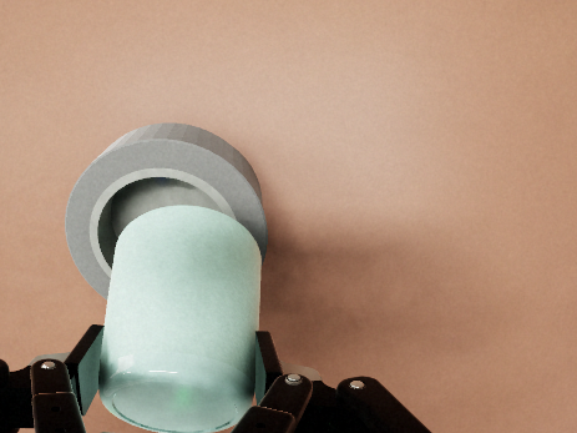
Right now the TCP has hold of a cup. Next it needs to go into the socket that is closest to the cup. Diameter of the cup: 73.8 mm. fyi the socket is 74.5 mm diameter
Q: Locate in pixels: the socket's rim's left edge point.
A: (97, 225)
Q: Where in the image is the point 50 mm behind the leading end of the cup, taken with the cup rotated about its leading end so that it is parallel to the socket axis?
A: (177, 327)
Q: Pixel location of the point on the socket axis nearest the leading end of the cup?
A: (157, 259)
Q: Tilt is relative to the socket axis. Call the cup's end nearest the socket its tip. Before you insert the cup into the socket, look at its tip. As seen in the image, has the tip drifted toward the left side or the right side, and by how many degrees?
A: The left side, 3 degrees
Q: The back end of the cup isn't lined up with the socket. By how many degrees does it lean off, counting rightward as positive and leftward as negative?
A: +3°
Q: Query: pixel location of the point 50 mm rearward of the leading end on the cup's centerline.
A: (179, 346)
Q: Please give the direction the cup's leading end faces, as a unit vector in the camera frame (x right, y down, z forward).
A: [0.02, -0.51, 0.86]
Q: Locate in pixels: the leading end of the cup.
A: (187, 263)
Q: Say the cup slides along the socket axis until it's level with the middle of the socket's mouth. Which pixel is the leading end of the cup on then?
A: (190, 245)
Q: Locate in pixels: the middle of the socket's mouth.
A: (162, 241)
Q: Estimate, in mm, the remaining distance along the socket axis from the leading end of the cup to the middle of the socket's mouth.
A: 19.3 mm
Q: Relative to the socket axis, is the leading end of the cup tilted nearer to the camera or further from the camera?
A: Nearer
